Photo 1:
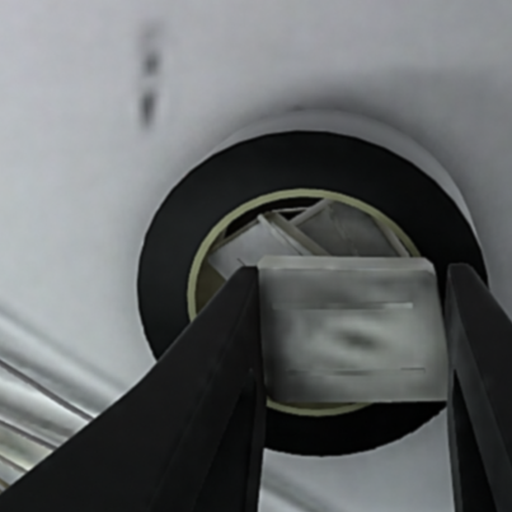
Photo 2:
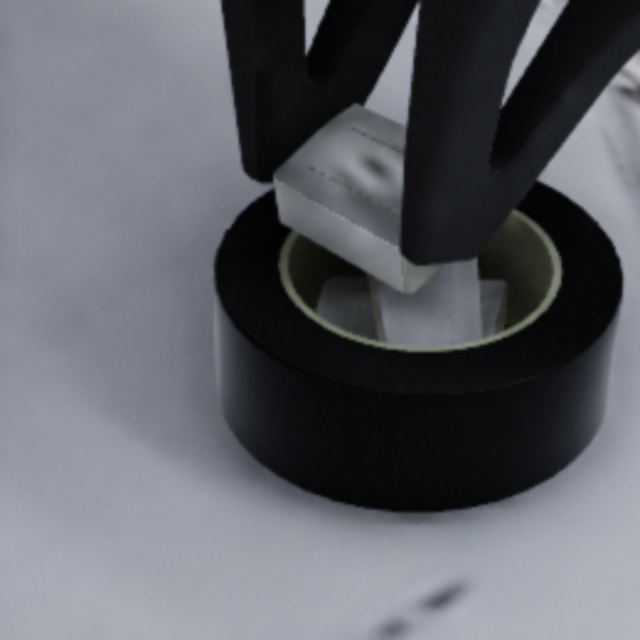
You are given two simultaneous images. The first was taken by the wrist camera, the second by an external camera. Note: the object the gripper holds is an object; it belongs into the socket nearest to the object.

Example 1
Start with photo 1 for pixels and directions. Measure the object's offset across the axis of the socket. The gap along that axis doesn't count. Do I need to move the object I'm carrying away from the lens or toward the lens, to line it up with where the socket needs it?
I need to move it away from the lens.

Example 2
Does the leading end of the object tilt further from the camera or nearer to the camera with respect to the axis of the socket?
Further

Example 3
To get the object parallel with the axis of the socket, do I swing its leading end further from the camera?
No

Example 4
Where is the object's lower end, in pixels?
(356, 319)

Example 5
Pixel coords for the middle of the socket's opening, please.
(308, 310)

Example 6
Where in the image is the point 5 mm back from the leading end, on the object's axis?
(355, 329)

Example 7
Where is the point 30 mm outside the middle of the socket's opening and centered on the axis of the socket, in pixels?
(283, 409)

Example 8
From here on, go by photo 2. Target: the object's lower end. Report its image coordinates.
(381, 217)

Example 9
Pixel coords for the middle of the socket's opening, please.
(422, 262)

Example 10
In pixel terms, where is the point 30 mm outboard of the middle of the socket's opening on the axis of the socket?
(431, 78)

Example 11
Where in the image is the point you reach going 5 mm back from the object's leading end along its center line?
(378, 190)

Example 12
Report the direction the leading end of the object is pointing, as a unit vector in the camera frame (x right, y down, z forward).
[-0.01, 0.78, 0.63]

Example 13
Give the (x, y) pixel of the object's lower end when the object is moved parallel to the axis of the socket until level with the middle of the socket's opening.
(381, 240)

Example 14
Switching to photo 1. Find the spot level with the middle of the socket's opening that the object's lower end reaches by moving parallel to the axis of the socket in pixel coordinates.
(357, 309)
